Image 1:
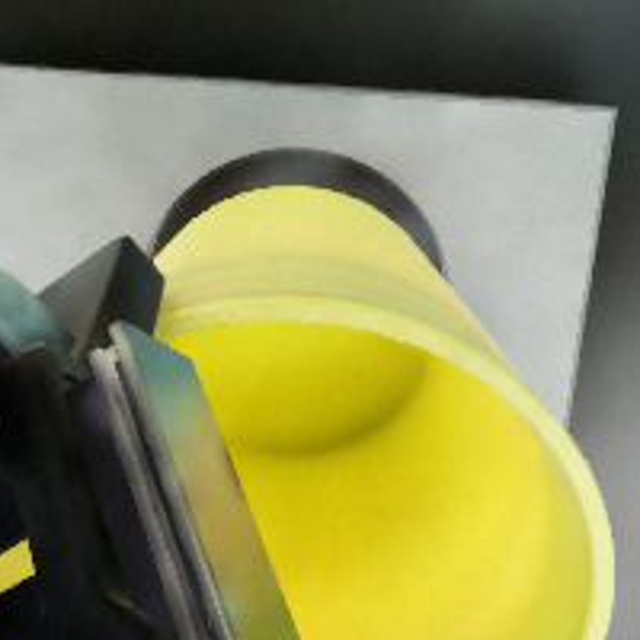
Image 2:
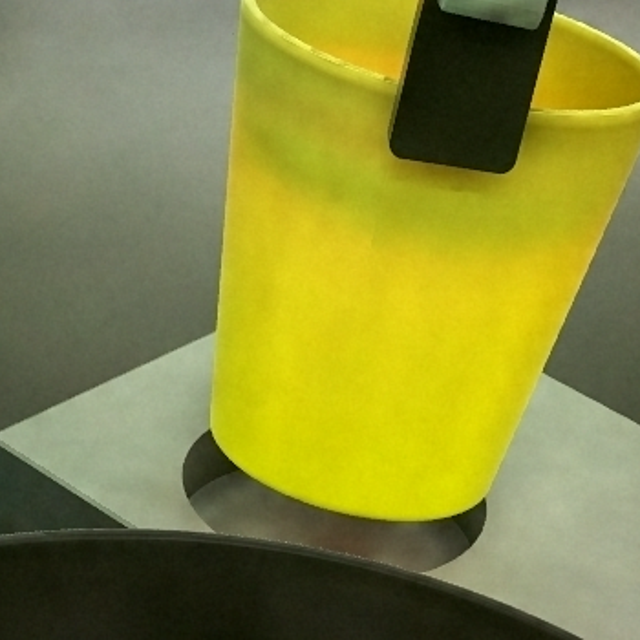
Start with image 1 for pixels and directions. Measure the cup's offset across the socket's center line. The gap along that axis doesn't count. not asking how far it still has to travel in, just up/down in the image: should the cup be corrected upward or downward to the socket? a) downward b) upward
b
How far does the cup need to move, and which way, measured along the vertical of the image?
3.1 mm toward the top
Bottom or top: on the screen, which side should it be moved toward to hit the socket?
top
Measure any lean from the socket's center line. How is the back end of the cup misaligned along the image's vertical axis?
Tilted down
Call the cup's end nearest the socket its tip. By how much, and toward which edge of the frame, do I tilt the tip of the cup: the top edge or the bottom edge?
9.7° toward the bottom edge
